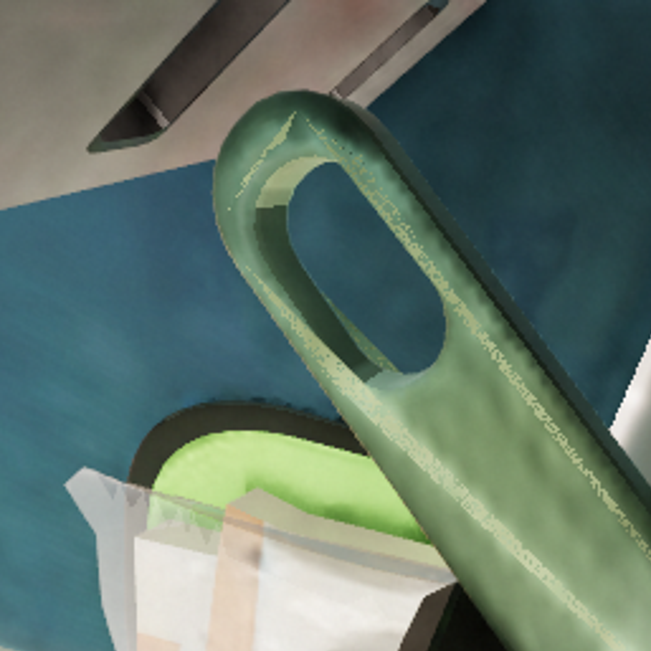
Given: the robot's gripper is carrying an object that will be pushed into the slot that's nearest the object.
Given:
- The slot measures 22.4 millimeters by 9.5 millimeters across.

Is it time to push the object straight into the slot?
No. Tilt the object's back end 3 degrees to the right and 10 degrees away from the viewer, pivoting on its leading end. Then push it straight in.

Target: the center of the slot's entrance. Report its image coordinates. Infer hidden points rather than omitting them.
(203, 58)

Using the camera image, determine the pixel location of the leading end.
(257, 117)

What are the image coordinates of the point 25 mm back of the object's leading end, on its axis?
(418, 354)

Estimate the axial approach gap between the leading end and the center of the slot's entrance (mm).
6.0

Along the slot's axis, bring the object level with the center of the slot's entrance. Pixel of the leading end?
(208, 52)
